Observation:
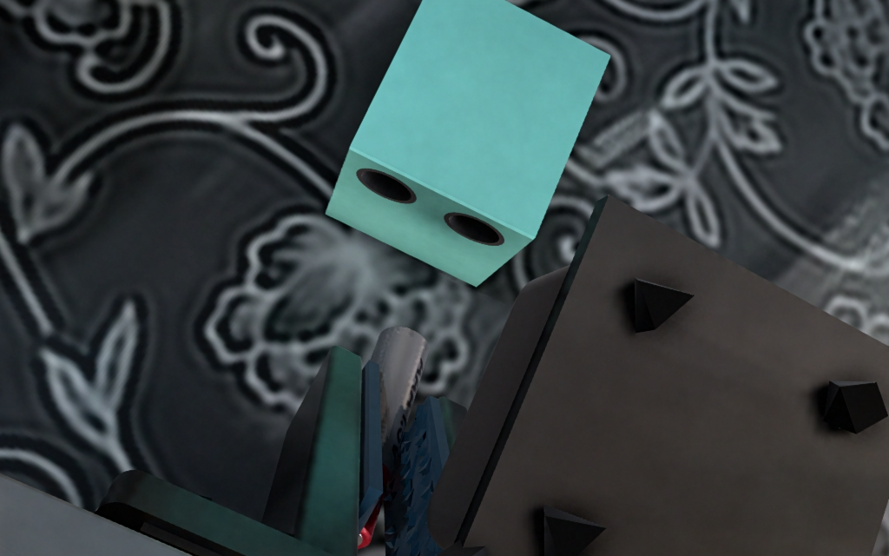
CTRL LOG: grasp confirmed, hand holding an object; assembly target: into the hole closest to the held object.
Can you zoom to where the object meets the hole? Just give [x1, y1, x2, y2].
[300, 210, 610, 520]
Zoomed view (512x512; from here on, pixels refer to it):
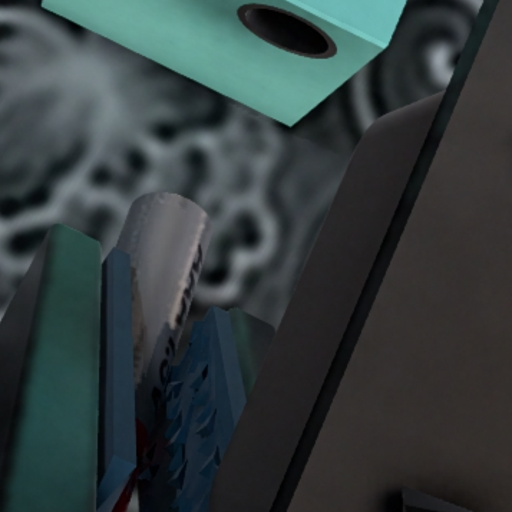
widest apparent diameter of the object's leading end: 86 px
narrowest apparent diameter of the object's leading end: 54 px
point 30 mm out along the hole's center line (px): (192, 245)
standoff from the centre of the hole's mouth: 0.028 m
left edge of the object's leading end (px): (131, 202)
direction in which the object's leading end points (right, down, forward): [0.22, -0.69, 0.69]
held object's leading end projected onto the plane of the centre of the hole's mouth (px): (262, 13)
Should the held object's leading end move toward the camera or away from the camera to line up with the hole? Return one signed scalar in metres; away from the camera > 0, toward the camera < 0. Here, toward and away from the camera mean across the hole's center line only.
+0.002
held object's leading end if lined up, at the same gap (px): (198, 233)
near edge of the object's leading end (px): (181, 191)
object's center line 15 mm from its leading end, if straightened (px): (120, 332)
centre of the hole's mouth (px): (286, 31)
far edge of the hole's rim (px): (280, 45)
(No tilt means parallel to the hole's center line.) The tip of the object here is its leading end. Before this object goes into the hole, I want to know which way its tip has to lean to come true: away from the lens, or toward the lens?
Toward the lens
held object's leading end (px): (172, 217)
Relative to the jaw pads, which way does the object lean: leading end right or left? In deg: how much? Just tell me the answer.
0°
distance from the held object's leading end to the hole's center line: 0.004 m
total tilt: 27°
